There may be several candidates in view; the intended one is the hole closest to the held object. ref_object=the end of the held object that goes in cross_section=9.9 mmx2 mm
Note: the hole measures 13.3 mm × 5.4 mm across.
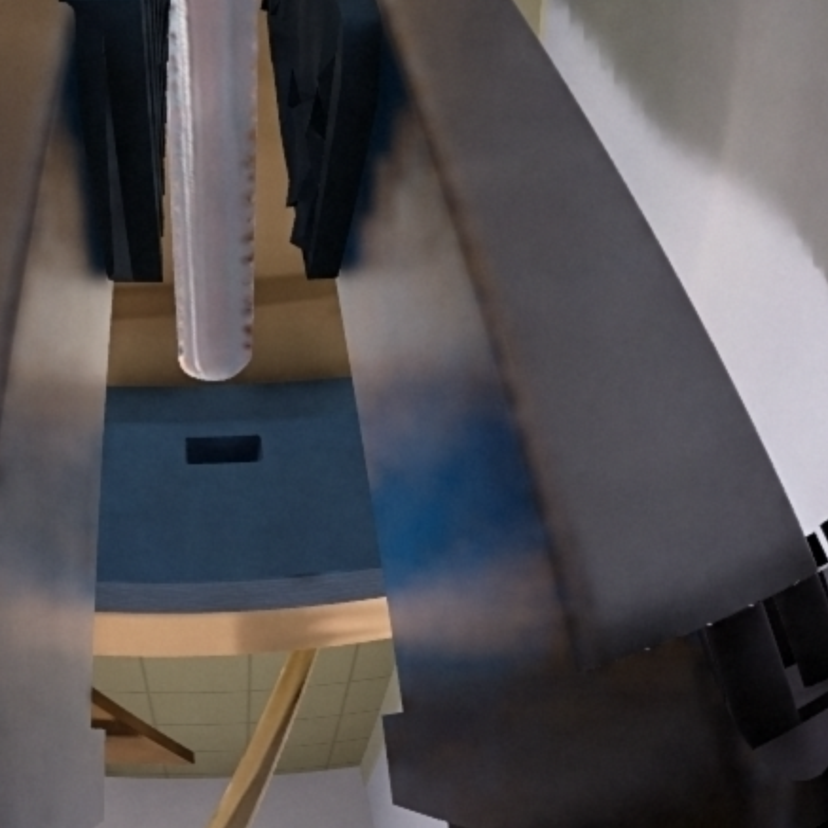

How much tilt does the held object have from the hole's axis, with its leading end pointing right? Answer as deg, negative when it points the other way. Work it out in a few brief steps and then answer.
Leading end at (213, 377)
50 mm back along its center line: (208, 59)
If it were straight, that would be at (209, 125)
The difference has a component of 1.7 px left
At about 9.91 px/mm, that's 1.7 / 9.91 = 0.2 mm
Its rear end leans asin(0.2 / 50) = 0° that way
So: 0
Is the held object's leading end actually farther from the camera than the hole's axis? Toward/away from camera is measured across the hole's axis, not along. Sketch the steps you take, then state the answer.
Leading end at (213, 377), hole at (223, 449)
Gap along the axis ≈ 32.0 mm
Pushed straight in, it lands at (214, 458)
Its miss has a component of 8.5 px closer to the camera
Scale that way ≈ 4.96 px/mm
Offset = 8.5 / 4.96 = 1.7 mm
So: no
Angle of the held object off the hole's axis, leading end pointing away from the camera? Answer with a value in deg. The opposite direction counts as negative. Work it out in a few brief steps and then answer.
If it were straight, the held object would be seen about 28° from end-on
It's seen about 42° from end-on
Its rear end leans 42 - 28 = 14° farther from the camera, so its leading end points closer to the camera
So: -14
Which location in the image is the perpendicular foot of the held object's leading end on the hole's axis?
(224, 366)
